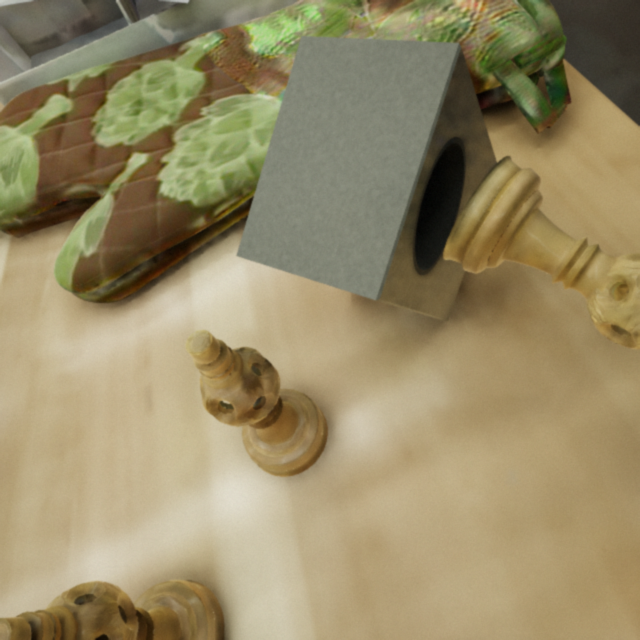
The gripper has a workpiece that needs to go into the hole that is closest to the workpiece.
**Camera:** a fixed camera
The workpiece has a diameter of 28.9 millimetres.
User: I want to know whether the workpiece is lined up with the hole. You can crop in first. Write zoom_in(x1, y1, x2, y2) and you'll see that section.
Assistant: zoom_in(290, 20, 640, 370)
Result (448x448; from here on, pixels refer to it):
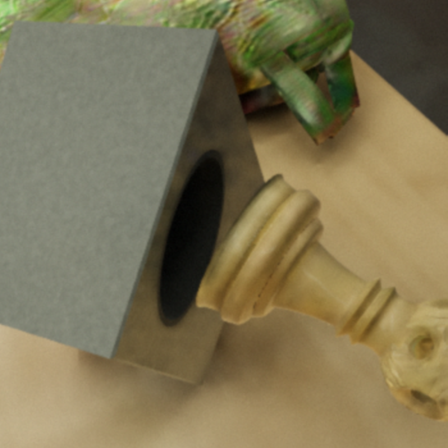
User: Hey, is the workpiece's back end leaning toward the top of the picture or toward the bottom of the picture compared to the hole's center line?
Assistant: down
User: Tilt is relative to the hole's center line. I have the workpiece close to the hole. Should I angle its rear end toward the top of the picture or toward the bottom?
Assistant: Top
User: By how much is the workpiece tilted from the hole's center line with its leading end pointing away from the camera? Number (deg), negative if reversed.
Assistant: -1
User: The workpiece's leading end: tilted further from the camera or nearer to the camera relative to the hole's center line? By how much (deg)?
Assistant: nearer, 1°
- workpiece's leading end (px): (238, 243)
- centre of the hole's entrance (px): (193, 242)
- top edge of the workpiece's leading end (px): (281, 174)
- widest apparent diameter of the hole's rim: 167 px
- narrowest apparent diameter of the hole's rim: 47 px
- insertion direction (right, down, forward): [-0.84, -0.30, 0.44]
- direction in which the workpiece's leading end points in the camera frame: [-0.76, -0.56, 0.34]
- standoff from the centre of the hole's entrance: 0.87 cm
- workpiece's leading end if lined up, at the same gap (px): (235, 251)
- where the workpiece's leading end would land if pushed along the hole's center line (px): (196, 235)
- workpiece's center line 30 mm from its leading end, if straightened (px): (407, 277)
